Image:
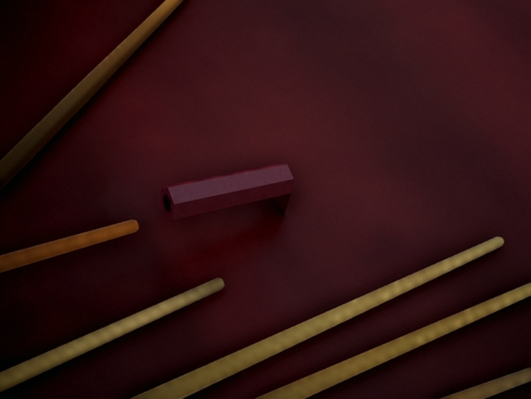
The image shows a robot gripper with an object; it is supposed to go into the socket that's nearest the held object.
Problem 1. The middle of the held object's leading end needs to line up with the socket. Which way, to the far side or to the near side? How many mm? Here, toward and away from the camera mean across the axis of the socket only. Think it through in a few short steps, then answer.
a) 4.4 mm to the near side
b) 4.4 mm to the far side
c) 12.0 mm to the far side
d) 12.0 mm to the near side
Leading end at (137, 224), socket at (166, 203)
Gap along the axis ≈ 10.3 mm
Pushed straight in, it lands at (165, 218)
Its miss has a component of 4.6 px to the far side
Scale that way ≈ 1.05 px/mm
Offset = 4.6 / 1.05 = 4.4 mm
So: a

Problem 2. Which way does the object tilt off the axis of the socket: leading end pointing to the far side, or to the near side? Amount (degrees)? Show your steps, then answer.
Leading end at (137, 224)
30 mm back along its center line: (45, 251)
If it were straight, that would be at (44, 245)
The difference has a component of 1.0 px to the far side
At about 0.56 px/mm, that's 1.0 / 0.56 = 1.8 mm
Its back end leans asin(1.8 / 30) = 3° that way, so its leading end points to the near side
So: Near side, 3°

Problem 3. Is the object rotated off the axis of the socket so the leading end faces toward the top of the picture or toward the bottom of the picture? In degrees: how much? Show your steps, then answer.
Leading end at (137, 224)
30 mm back along its center line: (45, 251)
If it were straight, that would be at (44, 245)
The difference has a component of 5.7 px toward the bottom of the picture
At about 3.22 px/mm, that's 5.7 / 3.22 = 1.8 mm
Its back end leans asin(1.8 / 30) = 3° that way, so its leading end points toward the top of the picture
So: Up, 3°

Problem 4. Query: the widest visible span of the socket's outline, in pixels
19 px

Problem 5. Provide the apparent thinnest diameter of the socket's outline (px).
7 px

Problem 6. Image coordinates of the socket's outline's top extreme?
(164, 193)

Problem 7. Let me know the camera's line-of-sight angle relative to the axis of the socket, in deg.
69°

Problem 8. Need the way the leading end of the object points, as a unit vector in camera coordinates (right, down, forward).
[0.86, -0.25, 0.45]
